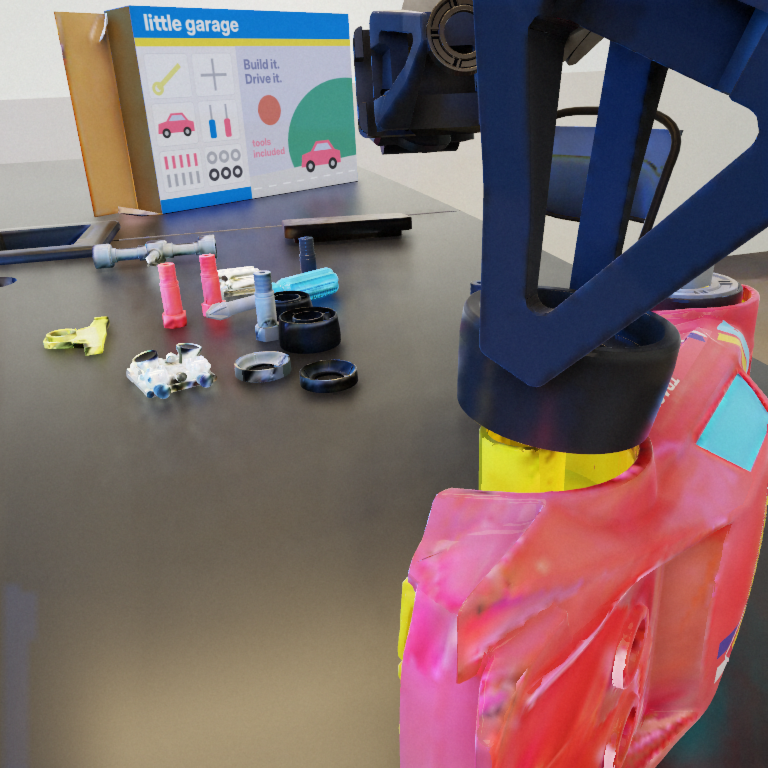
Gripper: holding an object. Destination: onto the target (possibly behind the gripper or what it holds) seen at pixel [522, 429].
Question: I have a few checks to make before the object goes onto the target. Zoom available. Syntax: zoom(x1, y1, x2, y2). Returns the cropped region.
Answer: zoom(390, 210, 740, 560)
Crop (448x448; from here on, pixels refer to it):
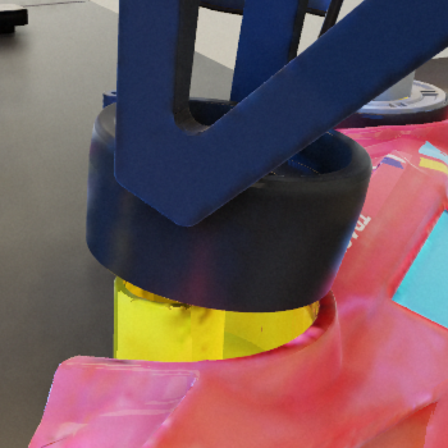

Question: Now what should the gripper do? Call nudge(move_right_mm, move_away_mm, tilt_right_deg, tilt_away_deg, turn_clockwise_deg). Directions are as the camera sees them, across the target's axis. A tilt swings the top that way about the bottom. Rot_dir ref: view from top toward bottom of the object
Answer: nudge(-6.3, -3.2, -8, -1, 0)
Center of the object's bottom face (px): [206, 254]
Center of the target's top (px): [169, 281]
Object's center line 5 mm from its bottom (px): [211, 228]
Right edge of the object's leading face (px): [332, 275]
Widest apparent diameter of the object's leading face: 251 px
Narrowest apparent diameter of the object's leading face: 97 px
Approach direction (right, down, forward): [0.05, 0.92, 0.38]
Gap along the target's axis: 4.3 mm
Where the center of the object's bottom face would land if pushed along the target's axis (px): [205, 275]
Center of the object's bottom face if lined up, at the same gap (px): [170, 259]
